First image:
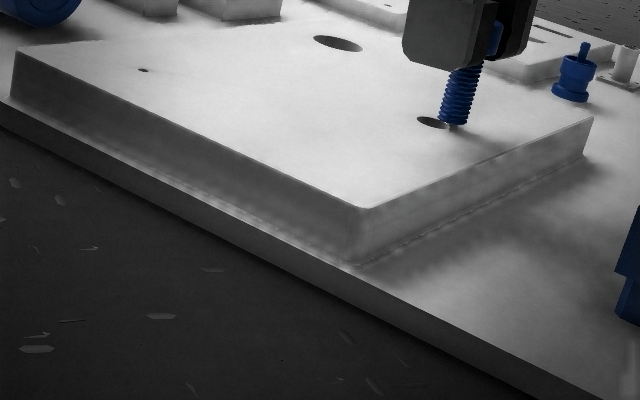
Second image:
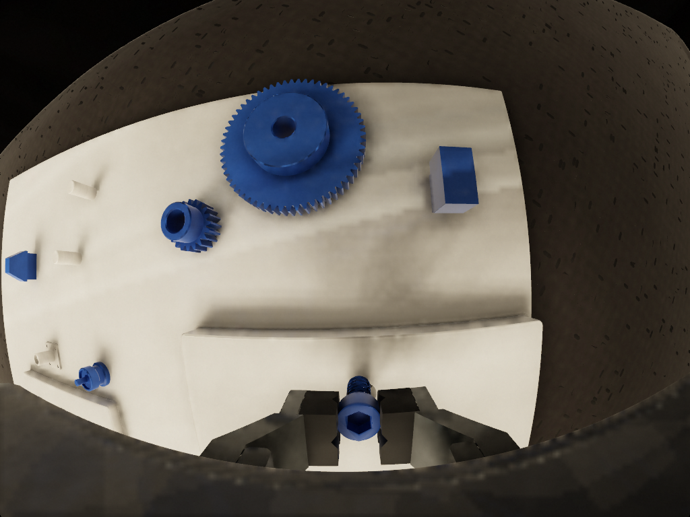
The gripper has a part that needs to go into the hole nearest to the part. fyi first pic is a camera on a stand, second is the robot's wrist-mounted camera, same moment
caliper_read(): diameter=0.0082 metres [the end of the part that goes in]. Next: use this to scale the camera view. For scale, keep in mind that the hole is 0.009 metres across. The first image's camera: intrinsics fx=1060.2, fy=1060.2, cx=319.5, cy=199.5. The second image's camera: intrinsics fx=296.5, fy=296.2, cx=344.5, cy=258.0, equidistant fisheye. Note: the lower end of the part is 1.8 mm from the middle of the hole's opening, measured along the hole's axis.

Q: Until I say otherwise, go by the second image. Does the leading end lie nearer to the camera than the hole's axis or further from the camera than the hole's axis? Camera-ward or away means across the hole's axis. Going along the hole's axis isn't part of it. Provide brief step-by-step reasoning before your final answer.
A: The second image: leading end at (358, 385), hole at (364, 393)
The first image: leading end at (451, 120), hole at (433, 122)
Let g be the gap along the axis, d the offset away from the second image's camera, and s the offset to the right in the second image
s ≈ -1.9 mm
In the second image it looks -3.2 mm out along the axis: 0.39 g + 0.92 d + 0.02 s = -3.2
In the first image it looks 1.8 mm out along the axis: 0.96 g + 0.1 d - 0.25 s = 1.8
Solving: g = 1.8 mm, d = -4.2 mm
Final answer: Nearer

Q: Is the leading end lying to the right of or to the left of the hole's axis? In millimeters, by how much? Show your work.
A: Leading end at (358, 385), hole at (364, 393)
Gap along the axis ≈ 1.8 mm
Pushed straight in, it lands at (358, 383)
Its miss has a component of 5.2 px to the left
Scale that way ≈ 2.7 px/mm
Offset = 5.2 / 2.7 = 1.9 mm
Final answer: 1.9 mm left
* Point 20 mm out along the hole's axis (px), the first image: (453, 52)
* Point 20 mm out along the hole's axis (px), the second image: (365, 417)
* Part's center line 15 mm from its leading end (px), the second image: (358, 402)
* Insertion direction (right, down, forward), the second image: [0.04, 0.05, 1.00]
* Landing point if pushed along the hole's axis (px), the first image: (449, 126)
